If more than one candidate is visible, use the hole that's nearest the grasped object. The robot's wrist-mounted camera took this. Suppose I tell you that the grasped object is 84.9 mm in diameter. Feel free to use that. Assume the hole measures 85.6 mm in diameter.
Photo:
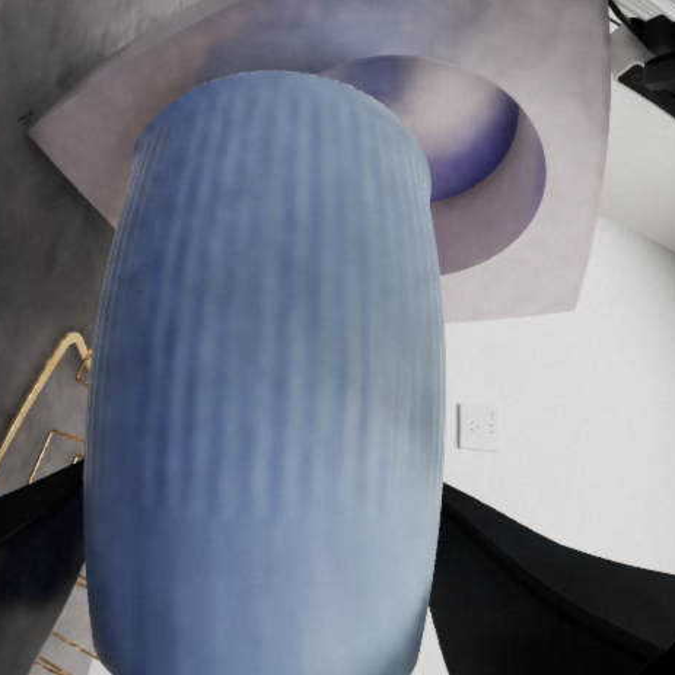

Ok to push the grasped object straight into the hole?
No. Tilt the grasped object's tail end 12 deg left, pivoting on its leading end. Move the grasped object 33.4 mm right and 3.8 mm to the near side. Then slide it straight in.
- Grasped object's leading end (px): (278, 207)
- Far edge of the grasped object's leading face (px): (276, 286)
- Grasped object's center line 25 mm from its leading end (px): (273, 283)
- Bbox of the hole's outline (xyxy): [256, 54, 546, 277]
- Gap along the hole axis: 11.1 mm
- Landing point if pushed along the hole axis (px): (287, 180)
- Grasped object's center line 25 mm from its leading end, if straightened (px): (252, 281)
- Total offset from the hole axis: 33.6 mm
